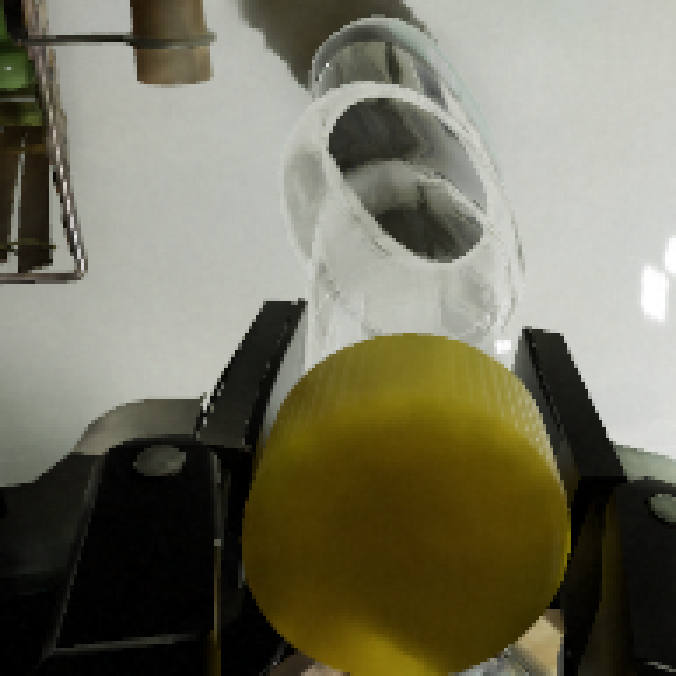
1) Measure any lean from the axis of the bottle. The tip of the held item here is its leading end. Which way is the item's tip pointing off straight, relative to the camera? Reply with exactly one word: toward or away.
away
